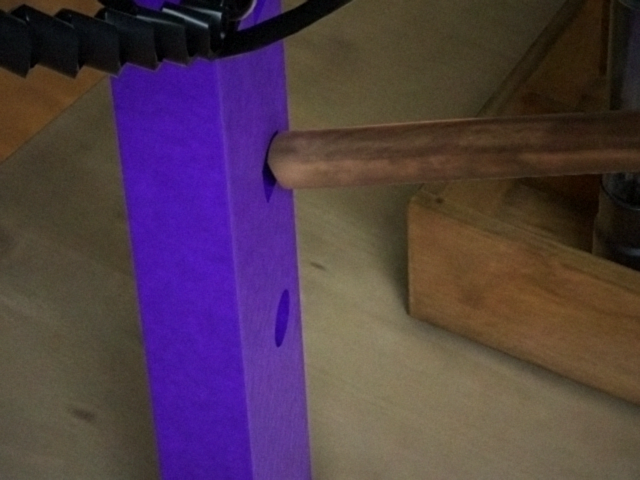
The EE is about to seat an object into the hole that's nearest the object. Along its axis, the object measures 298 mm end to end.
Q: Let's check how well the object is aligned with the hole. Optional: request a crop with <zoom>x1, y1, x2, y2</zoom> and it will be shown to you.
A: <zoom>200, 70, 420, 290</zoom>
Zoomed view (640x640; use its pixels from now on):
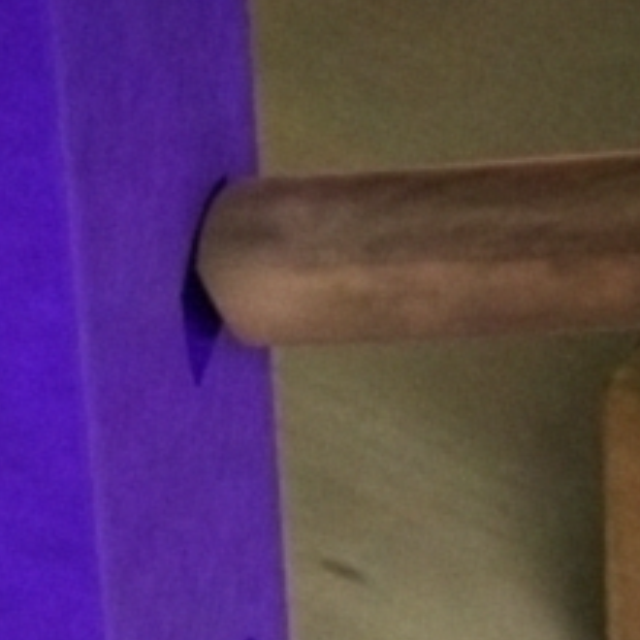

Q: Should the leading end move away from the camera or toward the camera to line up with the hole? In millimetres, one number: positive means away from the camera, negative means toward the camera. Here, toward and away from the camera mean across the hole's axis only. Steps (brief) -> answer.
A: Leading end at [230, 263], hole at [207, 280]
Gap along the axis ≈ 2.0 mm
Pushed straight in, it lands at [209, 260]
Its miss has a component of 0.7 px toward the camera
Scale that way ≈ 2.37 px/mm
Offset = 0.7 / 2.37 = 0.3 mm
Final answer: +0.3

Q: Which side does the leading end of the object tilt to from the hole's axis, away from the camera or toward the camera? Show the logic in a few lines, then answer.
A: If it were straight, the object would be seen about 78° from end-on
It's seen about 62° from end-on
Its back end leans 78 - 62 = 16° toward the camera, so its leading end points away from the camera
Final answer: away

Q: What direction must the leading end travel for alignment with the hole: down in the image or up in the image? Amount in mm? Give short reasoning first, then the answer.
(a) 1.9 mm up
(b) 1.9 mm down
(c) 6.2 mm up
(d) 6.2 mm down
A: Leading end at [230, 263], hole at [207, 280]
Gap along the axis ≈ 2.0 mm
Pushed straight in, it lands at [209, 260]
Its miss has a component of 20.4 px up in the image
Scale that way ≈ 10.98 px/mm
Offset = 20.4 / 10.98 = 1.9 mm
Final answer: b

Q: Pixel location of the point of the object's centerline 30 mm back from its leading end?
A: [527, 250]

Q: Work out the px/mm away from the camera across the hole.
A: 2.4

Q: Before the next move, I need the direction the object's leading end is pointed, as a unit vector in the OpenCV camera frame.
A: [-0.89, 0.02, 0.45]

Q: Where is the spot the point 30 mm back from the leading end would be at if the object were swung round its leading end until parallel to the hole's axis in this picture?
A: [552, 306]
